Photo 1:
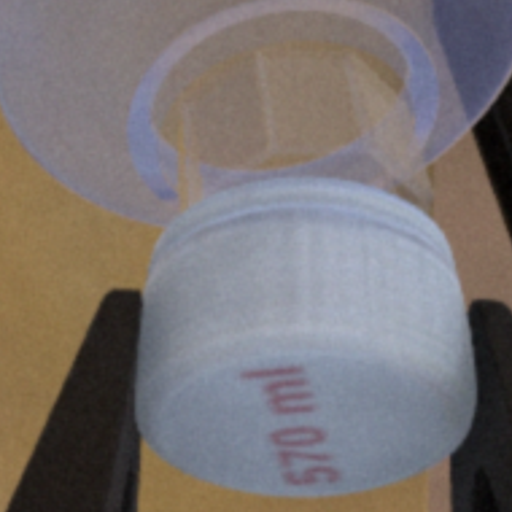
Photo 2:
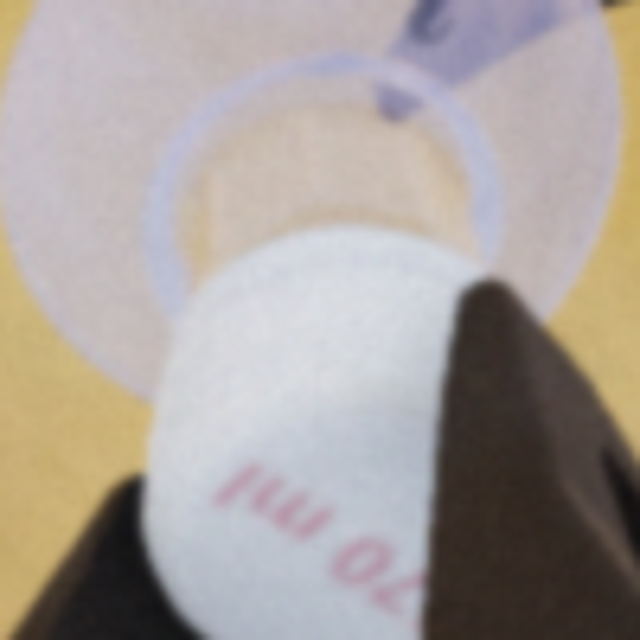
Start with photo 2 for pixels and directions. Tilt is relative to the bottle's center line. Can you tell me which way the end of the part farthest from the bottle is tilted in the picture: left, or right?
Left

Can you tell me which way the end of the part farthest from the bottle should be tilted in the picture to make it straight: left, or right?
Right

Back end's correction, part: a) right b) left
a

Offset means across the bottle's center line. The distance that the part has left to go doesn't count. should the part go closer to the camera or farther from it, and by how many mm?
closer to the camera, 2.4 mm

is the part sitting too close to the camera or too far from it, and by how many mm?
too far from the camera, 2.4 mm

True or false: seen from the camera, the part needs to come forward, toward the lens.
True

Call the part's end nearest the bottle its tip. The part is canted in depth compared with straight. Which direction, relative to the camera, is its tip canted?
Toward the camera

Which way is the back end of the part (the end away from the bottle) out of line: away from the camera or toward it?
Away from the camera
